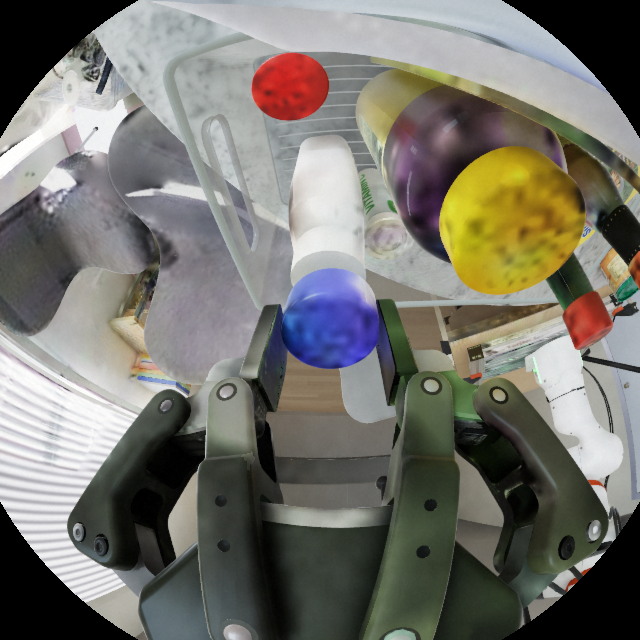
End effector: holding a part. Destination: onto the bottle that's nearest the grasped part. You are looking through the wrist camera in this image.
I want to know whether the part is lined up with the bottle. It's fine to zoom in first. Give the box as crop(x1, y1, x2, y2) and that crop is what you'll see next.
crop(220, 190, 410, 380)
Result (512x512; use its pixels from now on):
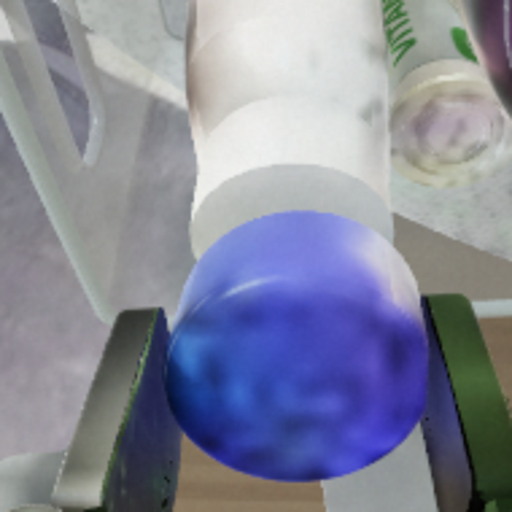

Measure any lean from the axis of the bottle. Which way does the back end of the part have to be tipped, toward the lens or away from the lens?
Away from the lens

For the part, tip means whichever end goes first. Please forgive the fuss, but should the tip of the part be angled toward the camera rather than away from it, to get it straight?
Yes

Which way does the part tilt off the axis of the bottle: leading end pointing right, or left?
Right

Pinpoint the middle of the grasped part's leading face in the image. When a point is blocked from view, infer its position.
x=300, y=321

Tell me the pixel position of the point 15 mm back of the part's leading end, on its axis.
x=298, y=386

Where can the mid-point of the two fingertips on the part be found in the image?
x=299, y=345

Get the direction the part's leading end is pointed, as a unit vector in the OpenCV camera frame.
[0.05, -0.64, 0.77]

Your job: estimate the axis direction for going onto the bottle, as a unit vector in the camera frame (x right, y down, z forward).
[0.00, -0.85, 0.53]

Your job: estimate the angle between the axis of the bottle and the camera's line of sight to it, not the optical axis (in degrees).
49°

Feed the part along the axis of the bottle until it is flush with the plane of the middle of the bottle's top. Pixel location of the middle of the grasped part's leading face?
x=297, y=243
